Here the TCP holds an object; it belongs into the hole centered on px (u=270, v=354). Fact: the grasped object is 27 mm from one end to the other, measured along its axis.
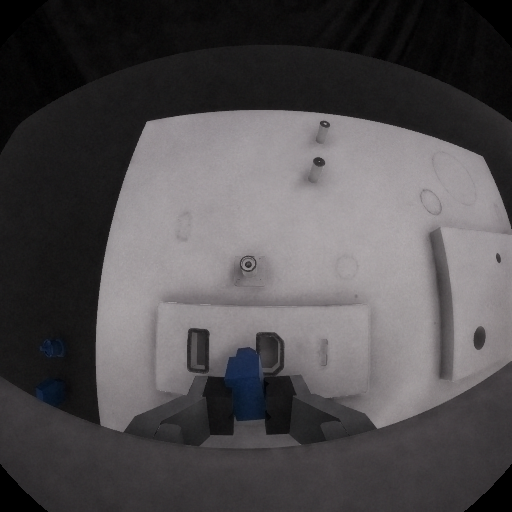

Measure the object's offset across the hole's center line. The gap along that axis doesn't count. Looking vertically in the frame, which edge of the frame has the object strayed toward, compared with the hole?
The bottom edge

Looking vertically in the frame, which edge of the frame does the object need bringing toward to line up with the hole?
The top edge

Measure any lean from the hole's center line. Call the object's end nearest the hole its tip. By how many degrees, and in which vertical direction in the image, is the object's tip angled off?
20° up

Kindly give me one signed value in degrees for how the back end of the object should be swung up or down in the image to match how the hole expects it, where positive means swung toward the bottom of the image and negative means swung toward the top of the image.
-20°

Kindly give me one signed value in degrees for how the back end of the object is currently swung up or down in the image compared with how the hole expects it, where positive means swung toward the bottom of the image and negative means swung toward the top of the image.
+20°

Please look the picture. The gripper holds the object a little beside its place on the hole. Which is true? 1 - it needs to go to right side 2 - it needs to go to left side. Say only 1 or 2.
1
